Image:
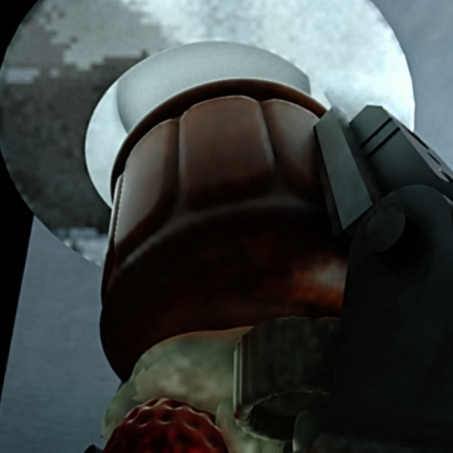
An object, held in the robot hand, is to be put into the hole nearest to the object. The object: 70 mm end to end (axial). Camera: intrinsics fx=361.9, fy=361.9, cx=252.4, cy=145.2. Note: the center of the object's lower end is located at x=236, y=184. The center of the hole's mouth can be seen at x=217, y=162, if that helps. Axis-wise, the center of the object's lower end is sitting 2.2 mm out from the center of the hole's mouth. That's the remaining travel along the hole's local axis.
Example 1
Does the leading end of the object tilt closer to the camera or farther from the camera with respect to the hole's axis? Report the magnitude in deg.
Closer, 1°

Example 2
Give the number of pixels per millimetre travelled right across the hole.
3.8

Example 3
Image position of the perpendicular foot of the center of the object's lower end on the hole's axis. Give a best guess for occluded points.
x=217, y=167

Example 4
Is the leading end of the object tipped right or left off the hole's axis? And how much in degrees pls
Left, 2°

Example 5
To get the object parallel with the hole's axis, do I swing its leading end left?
No

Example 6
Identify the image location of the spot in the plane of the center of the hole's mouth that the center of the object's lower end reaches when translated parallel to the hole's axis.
x=236, y=179

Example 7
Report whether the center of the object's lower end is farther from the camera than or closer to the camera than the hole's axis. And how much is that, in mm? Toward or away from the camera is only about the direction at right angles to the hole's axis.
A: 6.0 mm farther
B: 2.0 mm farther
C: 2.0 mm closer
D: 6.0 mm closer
A

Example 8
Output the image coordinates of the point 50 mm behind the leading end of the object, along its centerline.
x=266, y=381

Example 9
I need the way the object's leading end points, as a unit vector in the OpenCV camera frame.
[-0.13, -0.53, 0.84]

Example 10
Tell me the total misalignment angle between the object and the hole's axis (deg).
2°
